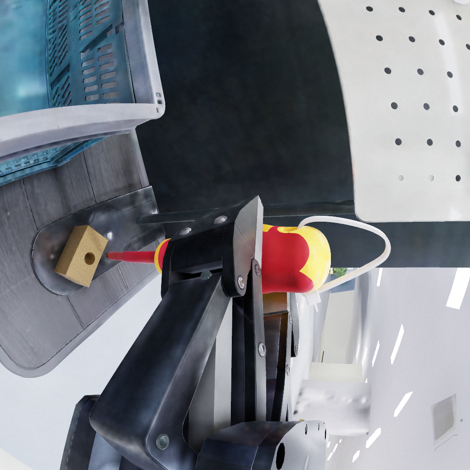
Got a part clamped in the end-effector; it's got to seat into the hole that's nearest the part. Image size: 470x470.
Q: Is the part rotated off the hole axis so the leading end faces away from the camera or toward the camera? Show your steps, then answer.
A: If it were straight, the part would be seen about 33° from end-on
It's seen about 22° from end-on
Its back end leans 33 - 22 = 11° toward the camera, so its leading end points away from the camera
So: Away

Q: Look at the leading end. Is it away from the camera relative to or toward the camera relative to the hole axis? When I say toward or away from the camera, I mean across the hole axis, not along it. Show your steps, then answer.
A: Leading end at (105, 255), hole at (89, 258)
Gap along the axis ≈ 5.0 mm
Pushed straight in, it lands at (102, 255)
Its miss has a component of 12.5 px away from the camera
Scale that way ≈ 0.82 px/mm
Offset = 12.5 / 0.82 = 15.2 mm
So: Away
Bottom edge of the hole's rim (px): (89, 265)
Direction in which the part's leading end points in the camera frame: [-0.81, 0.05, 0.58]
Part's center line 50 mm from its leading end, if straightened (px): (136, 257)
